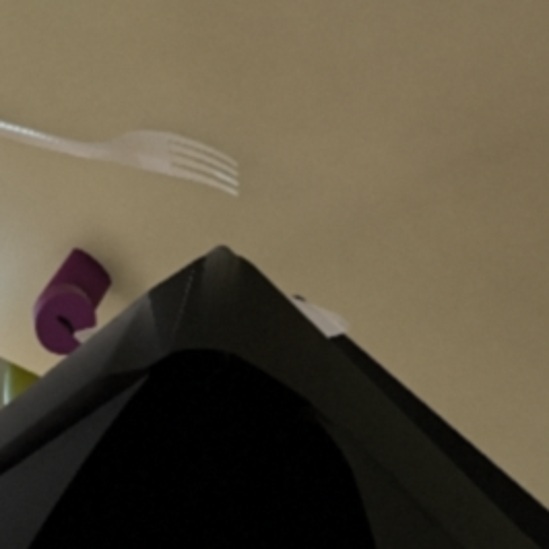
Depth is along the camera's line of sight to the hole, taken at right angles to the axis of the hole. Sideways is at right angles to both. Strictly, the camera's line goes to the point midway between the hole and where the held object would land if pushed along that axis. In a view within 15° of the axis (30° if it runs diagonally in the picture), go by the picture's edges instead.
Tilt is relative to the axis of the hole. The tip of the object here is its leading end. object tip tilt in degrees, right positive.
-11.1

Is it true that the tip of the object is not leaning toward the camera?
Yes

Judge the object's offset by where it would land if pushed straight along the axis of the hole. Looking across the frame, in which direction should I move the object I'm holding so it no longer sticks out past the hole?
To the left.

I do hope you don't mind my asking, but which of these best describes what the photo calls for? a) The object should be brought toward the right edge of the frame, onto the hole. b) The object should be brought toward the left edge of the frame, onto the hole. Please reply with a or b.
b
